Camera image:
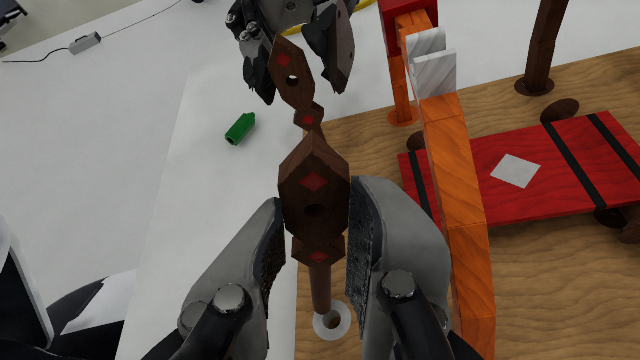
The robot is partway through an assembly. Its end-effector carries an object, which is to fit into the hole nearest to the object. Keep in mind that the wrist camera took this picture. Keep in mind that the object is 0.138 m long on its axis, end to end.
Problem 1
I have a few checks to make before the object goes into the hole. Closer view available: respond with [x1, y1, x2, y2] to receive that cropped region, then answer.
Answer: [260, 250, 360, 350]
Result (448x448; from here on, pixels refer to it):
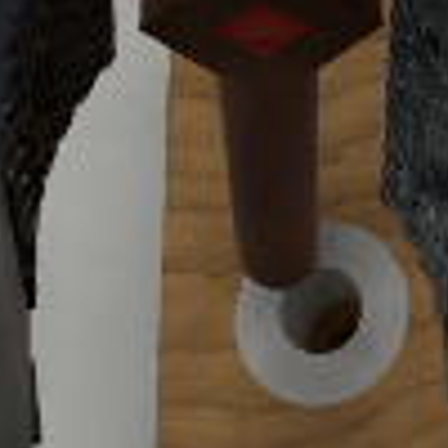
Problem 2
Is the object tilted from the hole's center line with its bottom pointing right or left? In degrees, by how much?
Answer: Left, 15°
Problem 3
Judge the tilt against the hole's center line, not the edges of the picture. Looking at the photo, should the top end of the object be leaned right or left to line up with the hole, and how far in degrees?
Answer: Left, 15°
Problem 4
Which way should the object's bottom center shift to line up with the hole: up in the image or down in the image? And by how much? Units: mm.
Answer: Down, 6.2 mm
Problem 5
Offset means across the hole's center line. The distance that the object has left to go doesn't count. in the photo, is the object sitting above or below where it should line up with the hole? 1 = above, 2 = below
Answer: 1
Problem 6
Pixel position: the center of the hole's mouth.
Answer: (320, 310)
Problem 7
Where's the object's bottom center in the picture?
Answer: (278, 258)
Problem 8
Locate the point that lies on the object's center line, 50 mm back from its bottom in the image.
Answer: (268, 92)
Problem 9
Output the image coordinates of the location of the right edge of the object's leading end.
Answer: (313, 258)
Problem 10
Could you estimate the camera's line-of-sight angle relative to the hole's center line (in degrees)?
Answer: 24°
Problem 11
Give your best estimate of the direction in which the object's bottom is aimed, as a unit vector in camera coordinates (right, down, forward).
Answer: [0.03, 0.65, 0.76]
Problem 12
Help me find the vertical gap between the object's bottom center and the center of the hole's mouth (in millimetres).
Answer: 3.4 mm
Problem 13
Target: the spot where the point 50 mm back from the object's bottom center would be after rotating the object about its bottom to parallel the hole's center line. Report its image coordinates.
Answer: (151, 98)
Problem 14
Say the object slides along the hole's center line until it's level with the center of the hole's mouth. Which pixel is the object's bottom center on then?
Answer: (285, 267)
